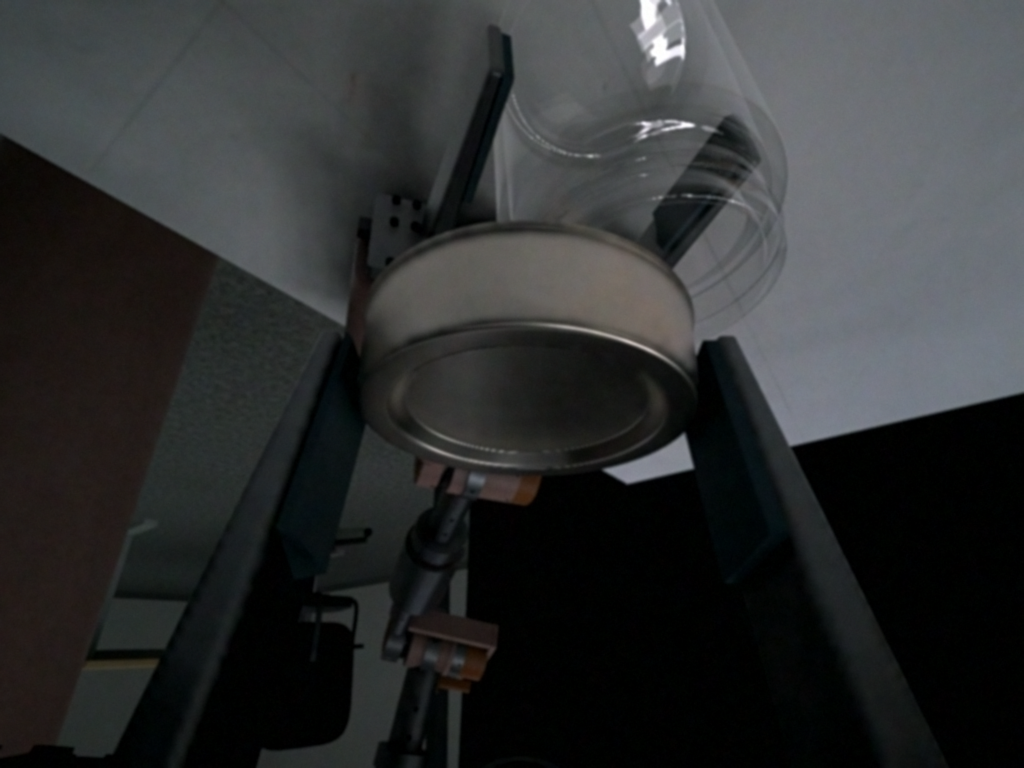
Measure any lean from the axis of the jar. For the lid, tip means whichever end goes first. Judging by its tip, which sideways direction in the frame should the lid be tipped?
Left
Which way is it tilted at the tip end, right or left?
right
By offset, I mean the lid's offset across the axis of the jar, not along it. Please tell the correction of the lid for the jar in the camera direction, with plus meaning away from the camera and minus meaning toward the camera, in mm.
+7.4 mm
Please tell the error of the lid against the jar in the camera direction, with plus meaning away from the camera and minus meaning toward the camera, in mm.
-7.4 mm
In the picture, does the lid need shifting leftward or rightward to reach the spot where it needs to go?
It needs shifting rightward.
